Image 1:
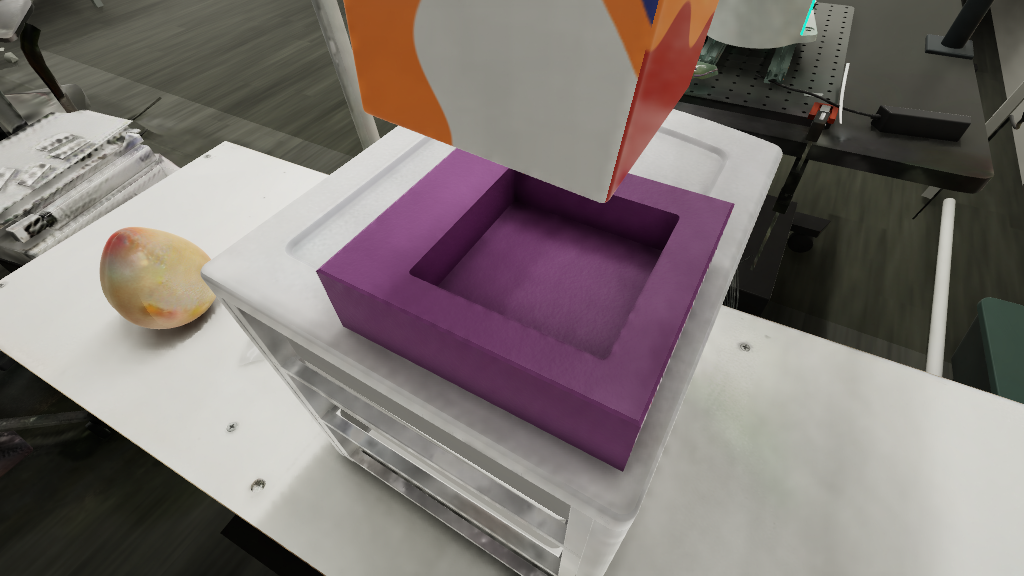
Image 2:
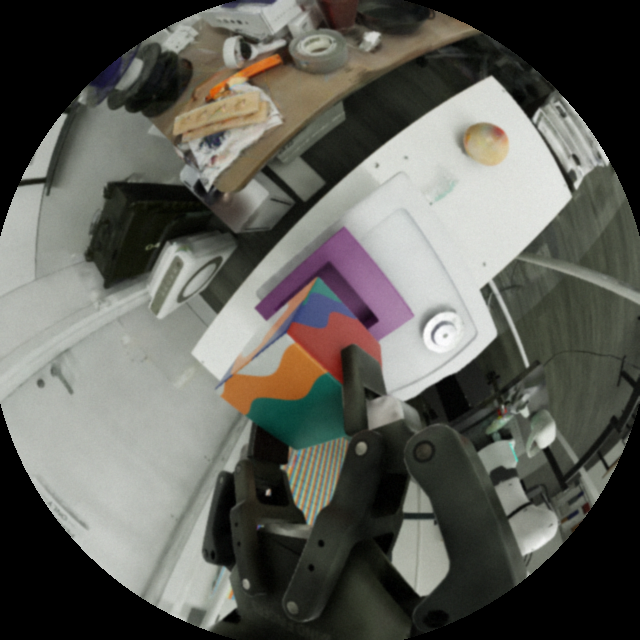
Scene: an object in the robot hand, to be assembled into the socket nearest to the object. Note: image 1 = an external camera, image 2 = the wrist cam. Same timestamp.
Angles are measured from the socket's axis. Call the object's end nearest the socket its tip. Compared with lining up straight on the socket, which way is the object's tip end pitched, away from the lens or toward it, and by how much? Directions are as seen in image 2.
Toward the lens, 5°
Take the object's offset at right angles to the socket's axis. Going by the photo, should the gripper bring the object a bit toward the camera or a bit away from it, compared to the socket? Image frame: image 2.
A bit away from the camera, 4.2 mm.
